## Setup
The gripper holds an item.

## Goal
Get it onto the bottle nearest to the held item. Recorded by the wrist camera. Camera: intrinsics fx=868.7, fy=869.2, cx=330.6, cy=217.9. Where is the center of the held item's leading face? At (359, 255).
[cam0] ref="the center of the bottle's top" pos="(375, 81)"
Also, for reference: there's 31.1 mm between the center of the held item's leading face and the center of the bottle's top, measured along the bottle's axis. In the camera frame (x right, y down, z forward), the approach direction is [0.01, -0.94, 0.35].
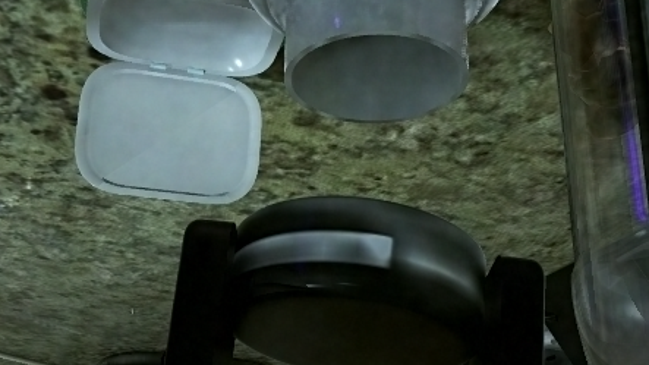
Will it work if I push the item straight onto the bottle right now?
Not yet. Swing the item's rear end 6 degrees right and 7 degrees away from the camera, pivoting on its leading end. Shift the item 3.1 mm right. Then push it straight on.

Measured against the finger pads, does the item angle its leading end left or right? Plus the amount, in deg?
right, 1 degree
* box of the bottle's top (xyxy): [283, 30, 469, 123]
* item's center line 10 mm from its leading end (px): (352, 313)
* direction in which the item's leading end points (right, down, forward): [0.12, -0.88, 0.45]
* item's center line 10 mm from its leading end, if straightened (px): (359, 316)
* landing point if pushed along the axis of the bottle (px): (358, 83)
